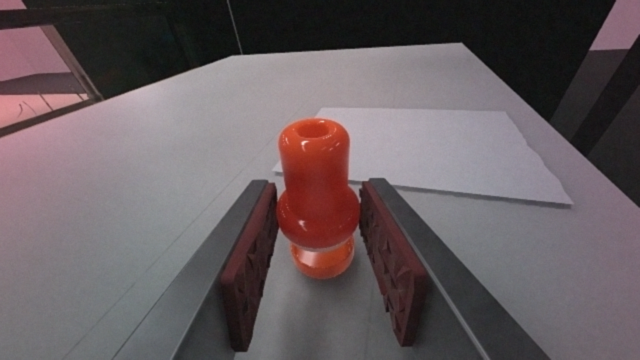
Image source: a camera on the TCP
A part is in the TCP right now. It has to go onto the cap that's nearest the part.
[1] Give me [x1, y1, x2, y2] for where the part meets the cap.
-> [220, 100, 470, 350]
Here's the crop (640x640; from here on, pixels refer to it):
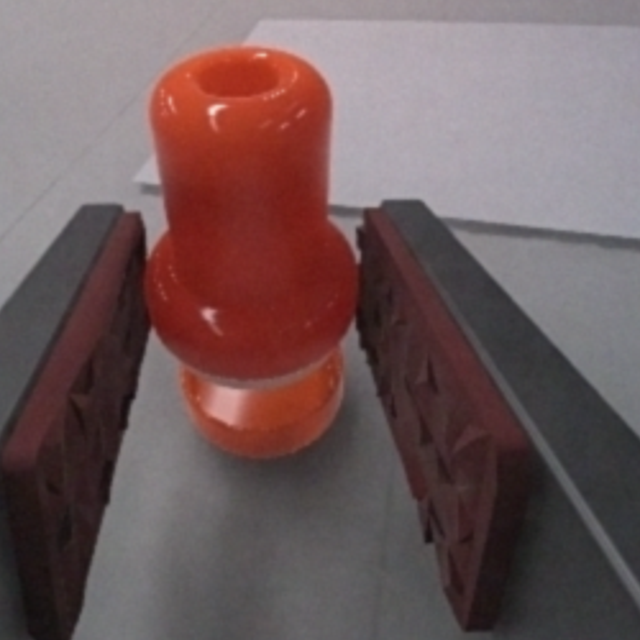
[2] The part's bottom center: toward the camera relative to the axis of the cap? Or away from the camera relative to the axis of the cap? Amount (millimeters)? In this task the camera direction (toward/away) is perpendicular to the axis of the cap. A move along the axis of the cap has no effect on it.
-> 5.7 mm toward
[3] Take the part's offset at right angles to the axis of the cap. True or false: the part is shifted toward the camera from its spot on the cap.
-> True
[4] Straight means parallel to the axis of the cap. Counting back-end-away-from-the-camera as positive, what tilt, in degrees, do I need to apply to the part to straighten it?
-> 2 degrees
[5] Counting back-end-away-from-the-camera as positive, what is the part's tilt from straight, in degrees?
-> -2 degrees
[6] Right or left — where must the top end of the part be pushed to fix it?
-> It must be pushed to the left.
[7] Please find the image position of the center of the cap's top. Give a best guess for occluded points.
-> x=260, y=358
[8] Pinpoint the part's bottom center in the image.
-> x=254, y=321
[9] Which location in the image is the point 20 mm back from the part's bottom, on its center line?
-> x=246, y=203
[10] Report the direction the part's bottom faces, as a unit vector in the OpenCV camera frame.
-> [0.04, 0.78, 0.63]
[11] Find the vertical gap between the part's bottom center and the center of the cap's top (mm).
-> 14.9
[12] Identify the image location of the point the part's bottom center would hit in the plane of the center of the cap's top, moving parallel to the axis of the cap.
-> x=264, y=389
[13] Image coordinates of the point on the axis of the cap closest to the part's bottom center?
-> x=250, y=290
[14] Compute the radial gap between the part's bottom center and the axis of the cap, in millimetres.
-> 5.7
